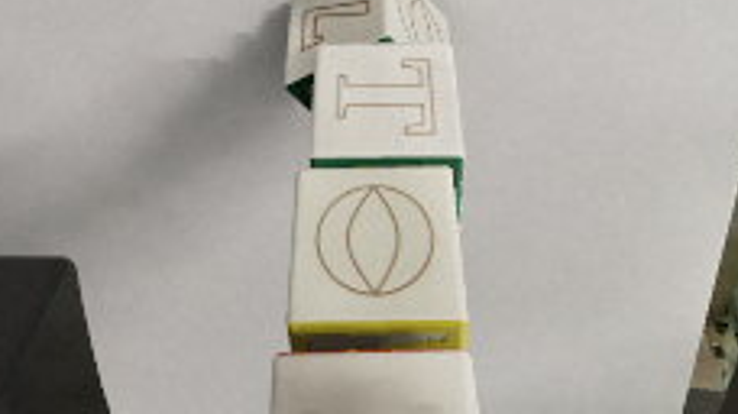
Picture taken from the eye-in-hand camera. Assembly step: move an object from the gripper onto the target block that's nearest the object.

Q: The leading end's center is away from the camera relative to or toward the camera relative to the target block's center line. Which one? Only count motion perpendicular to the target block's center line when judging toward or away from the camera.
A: toward
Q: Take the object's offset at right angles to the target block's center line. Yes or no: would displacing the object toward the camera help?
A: No
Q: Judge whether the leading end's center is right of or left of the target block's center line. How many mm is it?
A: 0.3 mm right
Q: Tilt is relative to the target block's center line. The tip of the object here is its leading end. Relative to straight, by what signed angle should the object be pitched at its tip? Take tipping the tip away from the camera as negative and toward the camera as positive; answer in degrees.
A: -9°
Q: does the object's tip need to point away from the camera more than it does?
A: yes
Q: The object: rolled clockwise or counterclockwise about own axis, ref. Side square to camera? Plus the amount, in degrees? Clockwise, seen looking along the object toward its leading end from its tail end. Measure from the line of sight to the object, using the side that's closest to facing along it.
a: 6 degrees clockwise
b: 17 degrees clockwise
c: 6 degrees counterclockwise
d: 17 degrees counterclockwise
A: c
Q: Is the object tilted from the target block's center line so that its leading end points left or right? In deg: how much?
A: 1 degree right
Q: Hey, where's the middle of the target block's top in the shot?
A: [378, 370]
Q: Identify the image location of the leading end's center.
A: [380, 379]
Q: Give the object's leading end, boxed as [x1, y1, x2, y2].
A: [271, 344, 477, 409]
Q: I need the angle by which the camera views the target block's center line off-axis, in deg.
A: 64
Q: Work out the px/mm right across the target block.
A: 5.8
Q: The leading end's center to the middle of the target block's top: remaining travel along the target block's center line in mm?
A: 5.0 mm
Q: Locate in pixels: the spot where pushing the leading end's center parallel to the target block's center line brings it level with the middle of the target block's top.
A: [379, 348]
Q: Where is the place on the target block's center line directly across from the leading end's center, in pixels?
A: [379, 402]
